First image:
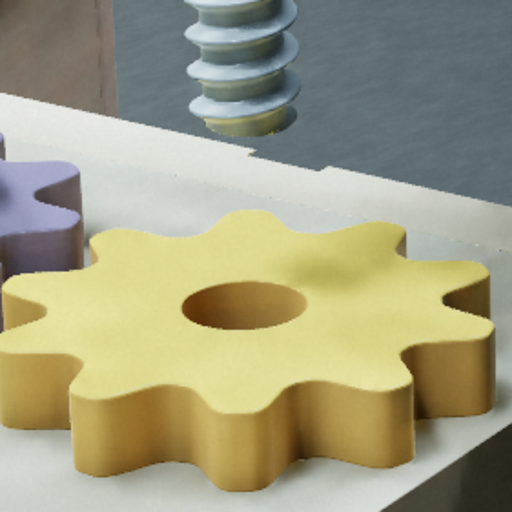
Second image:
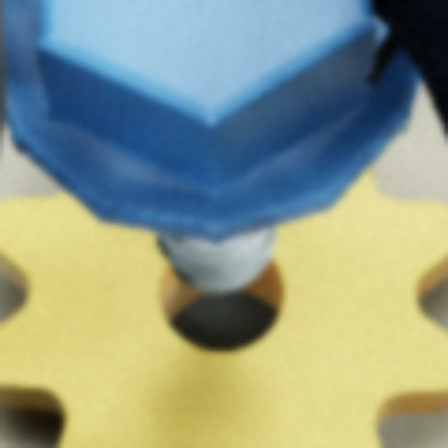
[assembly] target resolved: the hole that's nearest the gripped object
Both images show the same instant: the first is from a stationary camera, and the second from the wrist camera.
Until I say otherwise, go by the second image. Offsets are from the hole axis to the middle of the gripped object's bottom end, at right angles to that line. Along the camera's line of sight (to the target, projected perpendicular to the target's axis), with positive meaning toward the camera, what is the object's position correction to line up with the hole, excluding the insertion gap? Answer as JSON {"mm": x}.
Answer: {"mm": -2}
